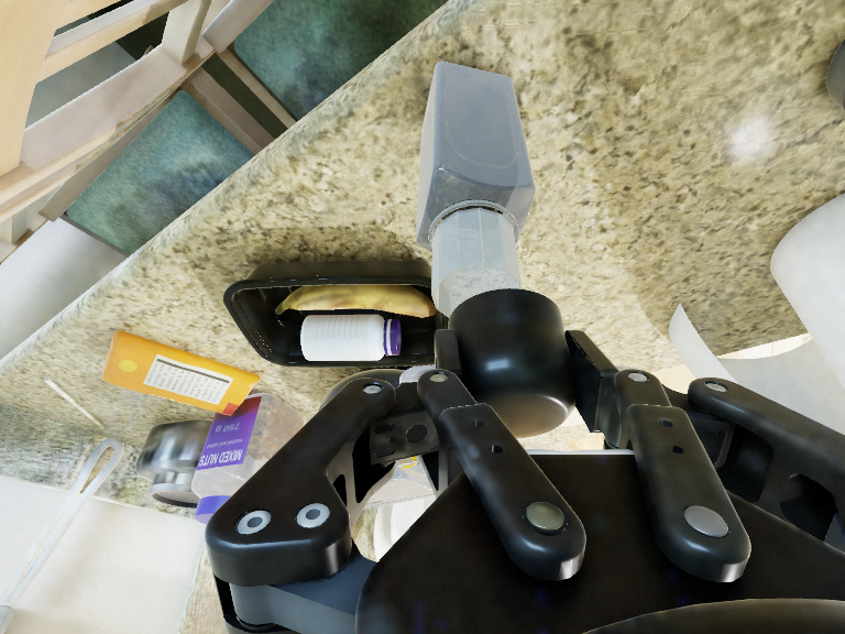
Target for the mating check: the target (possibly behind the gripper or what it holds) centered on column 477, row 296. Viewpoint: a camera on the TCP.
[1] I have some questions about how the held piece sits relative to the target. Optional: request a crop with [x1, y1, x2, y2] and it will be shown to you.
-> [340, 200, 610, 470]
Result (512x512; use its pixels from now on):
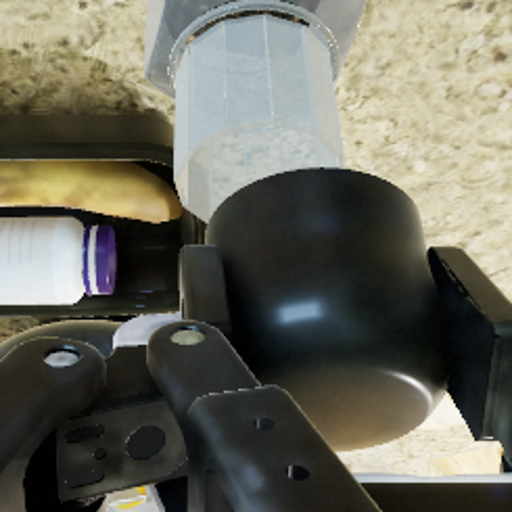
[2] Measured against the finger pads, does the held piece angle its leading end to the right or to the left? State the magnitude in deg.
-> 2° right
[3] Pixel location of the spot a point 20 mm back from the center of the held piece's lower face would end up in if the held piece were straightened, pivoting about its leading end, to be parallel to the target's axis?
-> x=320, y=317
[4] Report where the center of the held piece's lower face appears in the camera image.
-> x=311, y=238
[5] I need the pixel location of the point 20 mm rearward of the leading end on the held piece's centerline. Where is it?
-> x=319, y=317
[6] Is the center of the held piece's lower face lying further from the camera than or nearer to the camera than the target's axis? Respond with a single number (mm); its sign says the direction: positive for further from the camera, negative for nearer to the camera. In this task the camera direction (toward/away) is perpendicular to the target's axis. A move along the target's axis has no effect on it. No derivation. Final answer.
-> -2
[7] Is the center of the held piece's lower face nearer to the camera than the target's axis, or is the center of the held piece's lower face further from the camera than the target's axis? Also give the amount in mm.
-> 2 mm nearer
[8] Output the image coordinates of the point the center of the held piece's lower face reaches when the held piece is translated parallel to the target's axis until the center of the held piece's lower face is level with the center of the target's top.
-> x=304, y=172
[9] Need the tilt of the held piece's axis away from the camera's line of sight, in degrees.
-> 54
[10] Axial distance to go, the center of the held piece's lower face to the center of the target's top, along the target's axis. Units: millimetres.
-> 19 mm
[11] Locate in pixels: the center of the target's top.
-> x=260, y=182
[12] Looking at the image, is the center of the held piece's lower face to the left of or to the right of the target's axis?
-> Right
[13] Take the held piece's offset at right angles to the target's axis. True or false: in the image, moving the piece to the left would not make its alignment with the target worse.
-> True
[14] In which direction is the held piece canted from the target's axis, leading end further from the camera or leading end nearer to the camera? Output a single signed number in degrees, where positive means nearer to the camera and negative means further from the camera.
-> -1
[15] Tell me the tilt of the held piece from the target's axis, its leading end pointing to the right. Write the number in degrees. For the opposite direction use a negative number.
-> 1
